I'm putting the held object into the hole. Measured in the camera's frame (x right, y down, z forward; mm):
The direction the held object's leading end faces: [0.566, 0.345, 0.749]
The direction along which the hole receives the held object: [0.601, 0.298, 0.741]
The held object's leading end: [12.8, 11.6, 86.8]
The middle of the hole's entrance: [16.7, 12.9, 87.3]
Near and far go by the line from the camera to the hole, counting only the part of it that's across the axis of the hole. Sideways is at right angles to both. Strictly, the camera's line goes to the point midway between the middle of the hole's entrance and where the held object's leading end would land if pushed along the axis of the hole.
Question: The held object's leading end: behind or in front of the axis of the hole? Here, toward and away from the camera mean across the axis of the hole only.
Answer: Behind
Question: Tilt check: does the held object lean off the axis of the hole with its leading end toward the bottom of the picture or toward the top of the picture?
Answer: Down
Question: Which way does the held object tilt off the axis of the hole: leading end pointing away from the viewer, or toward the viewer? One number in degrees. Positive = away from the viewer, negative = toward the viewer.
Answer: 1.1
